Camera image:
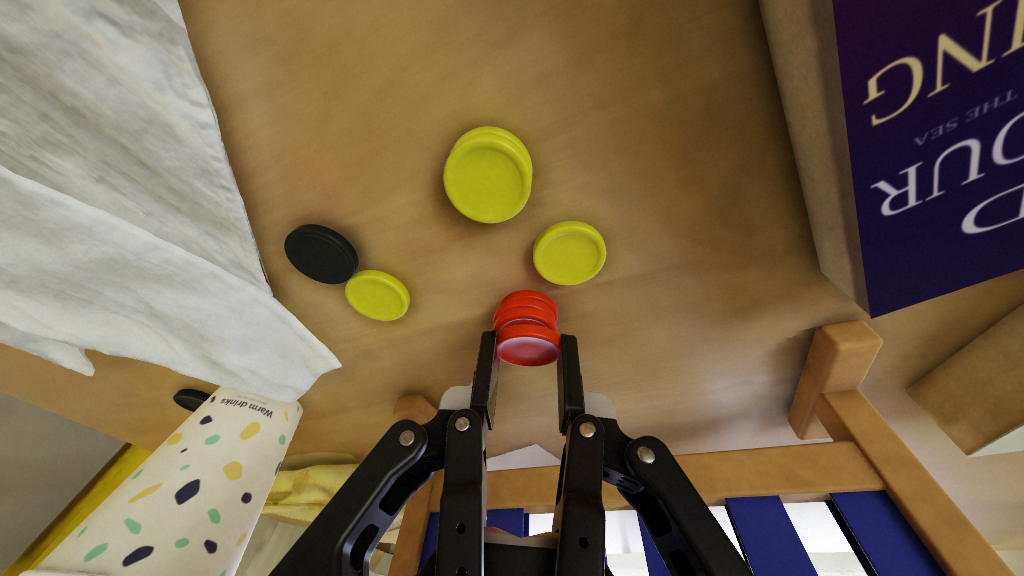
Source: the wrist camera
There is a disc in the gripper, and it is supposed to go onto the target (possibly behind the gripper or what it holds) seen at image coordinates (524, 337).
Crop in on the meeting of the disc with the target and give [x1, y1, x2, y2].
[470, 280, 620, 430]
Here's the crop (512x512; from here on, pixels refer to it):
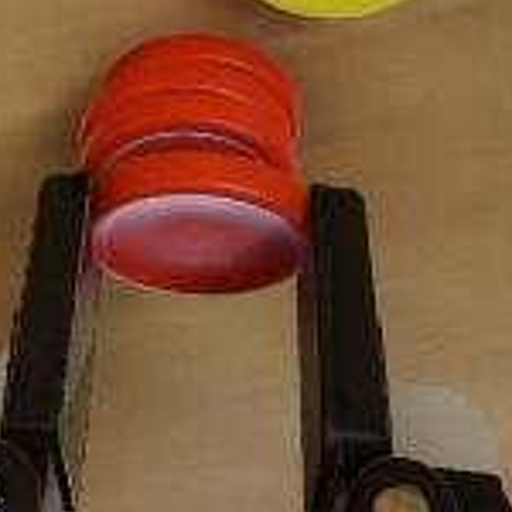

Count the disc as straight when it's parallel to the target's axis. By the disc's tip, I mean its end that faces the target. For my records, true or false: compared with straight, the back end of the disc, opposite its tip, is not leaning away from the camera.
False

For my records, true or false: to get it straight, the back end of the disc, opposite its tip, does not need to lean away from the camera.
True

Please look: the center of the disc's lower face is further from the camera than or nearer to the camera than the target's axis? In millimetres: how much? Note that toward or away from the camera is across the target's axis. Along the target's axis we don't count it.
Nearer, 5 mm

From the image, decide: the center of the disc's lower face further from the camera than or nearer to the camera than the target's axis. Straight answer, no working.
Nearer

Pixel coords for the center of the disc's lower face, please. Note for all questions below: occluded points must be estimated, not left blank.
[198, 210]

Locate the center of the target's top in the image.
[187, 196]

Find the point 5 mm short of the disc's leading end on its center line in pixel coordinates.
[197, 243]

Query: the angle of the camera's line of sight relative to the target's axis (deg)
50°

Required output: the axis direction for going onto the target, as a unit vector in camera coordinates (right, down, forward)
[0.06, -0.66, 0.75]

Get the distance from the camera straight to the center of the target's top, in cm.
16.2 cm

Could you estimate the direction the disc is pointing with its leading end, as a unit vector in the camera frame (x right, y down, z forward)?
[0.07, -0.78, 0.62]

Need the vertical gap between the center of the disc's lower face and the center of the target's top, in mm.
7 mm

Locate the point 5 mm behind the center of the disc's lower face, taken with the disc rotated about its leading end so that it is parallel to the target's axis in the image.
[198, 239]

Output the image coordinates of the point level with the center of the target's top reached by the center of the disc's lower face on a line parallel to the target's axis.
[199, 173]
